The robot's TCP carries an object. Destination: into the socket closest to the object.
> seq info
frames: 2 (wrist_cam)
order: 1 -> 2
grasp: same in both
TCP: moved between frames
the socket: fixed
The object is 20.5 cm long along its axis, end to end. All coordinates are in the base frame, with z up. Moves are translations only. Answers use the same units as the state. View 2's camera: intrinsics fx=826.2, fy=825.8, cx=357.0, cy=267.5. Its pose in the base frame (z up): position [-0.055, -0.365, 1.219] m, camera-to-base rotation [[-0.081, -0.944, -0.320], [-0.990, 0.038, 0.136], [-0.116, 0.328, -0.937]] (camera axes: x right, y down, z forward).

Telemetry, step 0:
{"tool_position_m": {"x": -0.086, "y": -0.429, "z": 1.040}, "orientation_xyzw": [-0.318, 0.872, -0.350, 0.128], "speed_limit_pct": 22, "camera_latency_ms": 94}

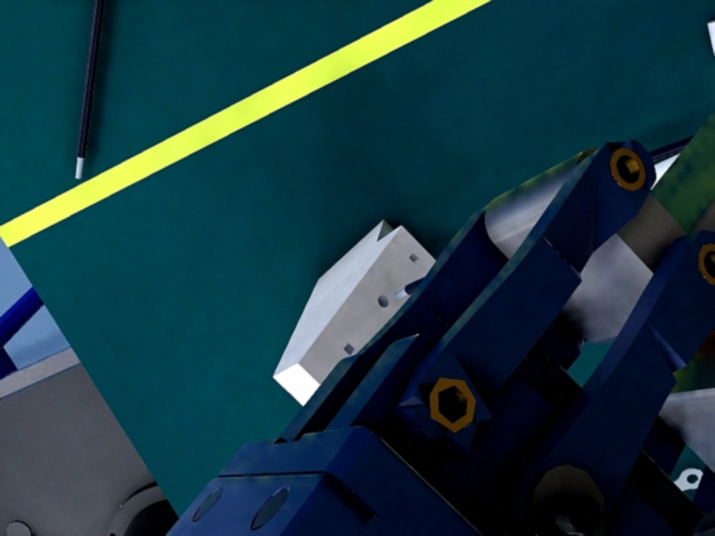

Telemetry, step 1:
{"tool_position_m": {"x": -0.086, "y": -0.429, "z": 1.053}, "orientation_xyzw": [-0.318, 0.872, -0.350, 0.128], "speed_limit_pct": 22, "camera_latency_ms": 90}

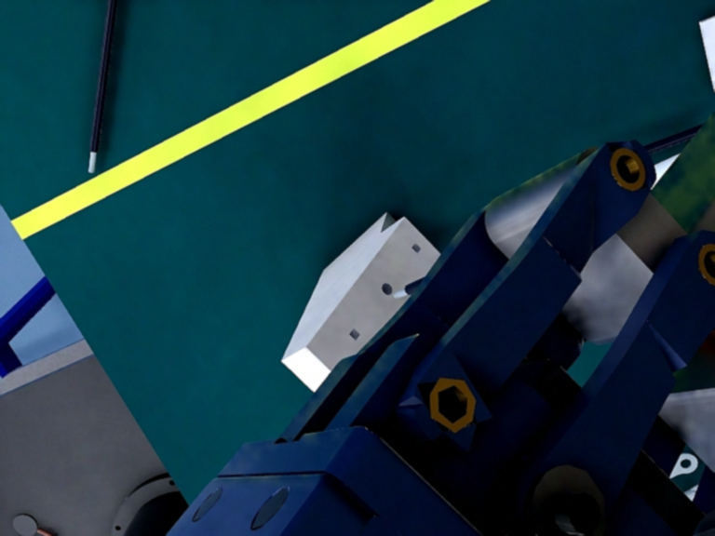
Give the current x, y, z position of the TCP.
{"x": -0.086, "y": -0.429, "z": 1.053}
